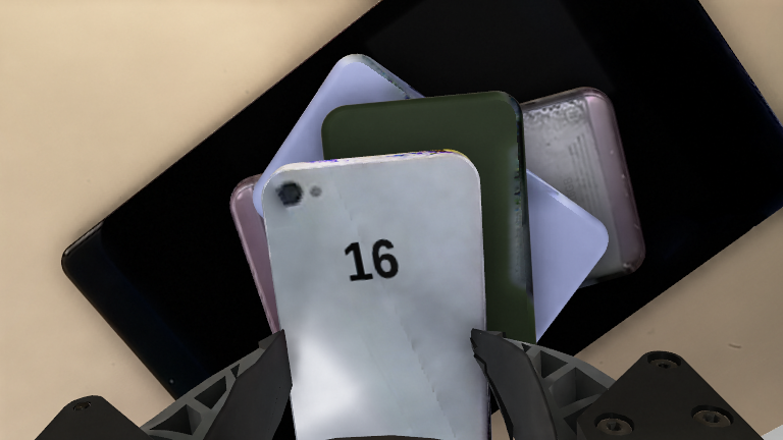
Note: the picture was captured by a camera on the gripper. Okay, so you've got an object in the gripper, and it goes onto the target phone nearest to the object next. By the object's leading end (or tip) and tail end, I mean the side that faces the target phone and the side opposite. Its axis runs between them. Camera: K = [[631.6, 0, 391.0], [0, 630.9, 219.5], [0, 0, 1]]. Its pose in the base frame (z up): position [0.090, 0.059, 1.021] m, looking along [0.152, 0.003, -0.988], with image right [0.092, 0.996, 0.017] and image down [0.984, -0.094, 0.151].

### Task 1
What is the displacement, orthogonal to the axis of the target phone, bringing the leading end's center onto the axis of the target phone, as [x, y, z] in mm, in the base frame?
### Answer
[-22.5, 17.9, 0.0]

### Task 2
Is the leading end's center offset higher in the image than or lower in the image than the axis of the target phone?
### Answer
lower

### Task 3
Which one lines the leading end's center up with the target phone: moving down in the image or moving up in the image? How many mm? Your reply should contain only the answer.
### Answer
up, 24 mm

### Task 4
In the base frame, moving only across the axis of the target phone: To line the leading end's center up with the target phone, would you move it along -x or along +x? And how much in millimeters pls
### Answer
-x, 23 mm

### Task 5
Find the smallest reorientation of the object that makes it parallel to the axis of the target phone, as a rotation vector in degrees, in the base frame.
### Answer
[-1, -7, 0]

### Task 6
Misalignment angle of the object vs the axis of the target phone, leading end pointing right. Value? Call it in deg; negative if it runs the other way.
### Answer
0

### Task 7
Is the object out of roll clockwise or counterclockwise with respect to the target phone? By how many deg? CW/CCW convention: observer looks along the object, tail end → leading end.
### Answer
0°

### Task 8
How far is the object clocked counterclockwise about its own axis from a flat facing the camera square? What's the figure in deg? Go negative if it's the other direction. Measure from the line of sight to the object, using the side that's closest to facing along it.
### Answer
4

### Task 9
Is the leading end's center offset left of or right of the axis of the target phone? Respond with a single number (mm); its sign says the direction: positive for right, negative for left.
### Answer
-16

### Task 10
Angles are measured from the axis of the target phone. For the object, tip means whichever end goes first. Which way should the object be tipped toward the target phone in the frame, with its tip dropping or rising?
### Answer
dropping

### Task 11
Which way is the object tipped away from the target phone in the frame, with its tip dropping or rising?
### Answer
rising
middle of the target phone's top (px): (432,246)
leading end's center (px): (385,340)
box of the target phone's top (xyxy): [318, 89, 539, 392]
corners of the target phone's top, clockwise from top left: (318,108), (522,89), (539,374), (349,392)
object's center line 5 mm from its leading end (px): (385,348)
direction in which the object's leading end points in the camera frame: [-0.02, -0.27, 0.96]

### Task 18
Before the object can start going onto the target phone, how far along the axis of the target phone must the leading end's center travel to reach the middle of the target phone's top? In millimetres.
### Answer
Unclear when looking along the axis: roughly 19 to 40 mm. A look from the side would settle it.
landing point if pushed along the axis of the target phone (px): (385,317)
